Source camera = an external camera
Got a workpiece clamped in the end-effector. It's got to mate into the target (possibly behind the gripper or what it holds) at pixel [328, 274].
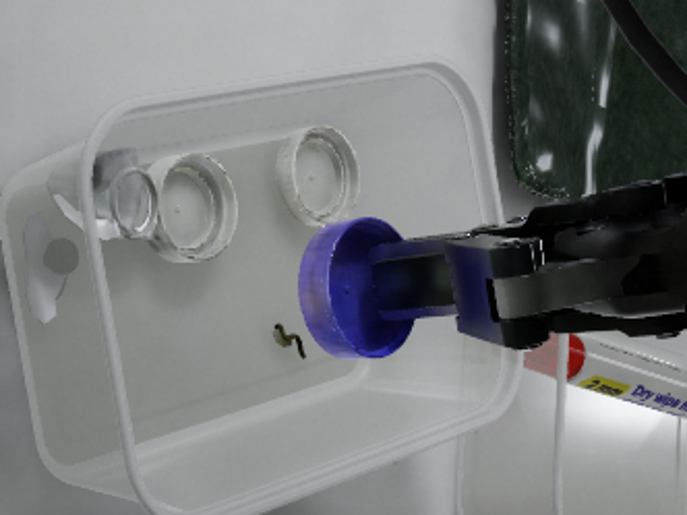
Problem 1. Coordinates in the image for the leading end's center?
x=343, y=290
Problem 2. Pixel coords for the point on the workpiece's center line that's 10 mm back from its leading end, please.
x=370, y=287
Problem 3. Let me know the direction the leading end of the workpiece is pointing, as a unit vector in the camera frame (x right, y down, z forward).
[-0.80, 0.12, 0.59]
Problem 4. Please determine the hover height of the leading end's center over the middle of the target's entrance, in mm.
3.5 mm
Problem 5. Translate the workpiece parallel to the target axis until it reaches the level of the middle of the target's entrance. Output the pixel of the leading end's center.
x=334, y=291
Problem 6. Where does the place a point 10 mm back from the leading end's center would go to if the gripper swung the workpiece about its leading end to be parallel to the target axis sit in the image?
x=370, y=287
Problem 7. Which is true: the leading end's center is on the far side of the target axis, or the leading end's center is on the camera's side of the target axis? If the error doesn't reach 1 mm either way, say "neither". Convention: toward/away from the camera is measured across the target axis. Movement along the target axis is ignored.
Far side
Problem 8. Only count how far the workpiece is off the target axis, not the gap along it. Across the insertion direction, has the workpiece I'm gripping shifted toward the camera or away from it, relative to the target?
It has shifted away from the camera.
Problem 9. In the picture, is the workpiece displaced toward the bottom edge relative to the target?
Yes
